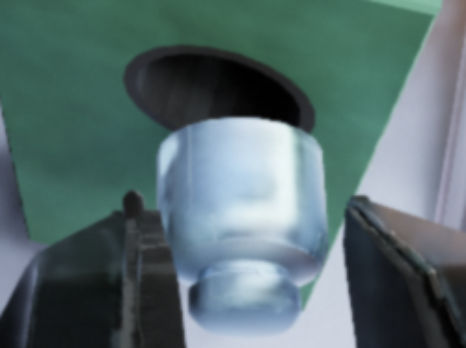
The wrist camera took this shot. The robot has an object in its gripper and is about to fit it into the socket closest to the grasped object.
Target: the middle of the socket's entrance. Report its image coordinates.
(217, 101)
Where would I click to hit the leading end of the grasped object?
(239, 155)
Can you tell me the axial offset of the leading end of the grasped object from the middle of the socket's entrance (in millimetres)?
7.8 mm
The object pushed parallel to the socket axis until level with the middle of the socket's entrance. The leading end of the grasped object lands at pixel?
(255, 94)
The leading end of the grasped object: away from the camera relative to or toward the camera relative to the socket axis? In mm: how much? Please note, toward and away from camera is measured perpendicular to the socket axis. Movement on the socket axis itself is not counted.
toward, 3.7 mm
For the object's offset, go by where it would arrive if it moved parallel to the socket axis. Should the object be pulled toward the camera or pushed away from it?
pushed
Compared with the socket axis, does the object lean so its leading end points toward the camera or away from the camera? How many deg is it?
away, 2°
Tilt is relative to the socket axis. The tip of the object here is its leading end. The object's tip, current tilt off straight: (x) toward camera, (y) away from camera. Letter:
y
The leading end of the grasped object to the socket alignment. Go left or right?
left
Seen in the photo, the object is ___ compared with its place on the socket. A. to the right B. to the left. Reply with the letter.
A
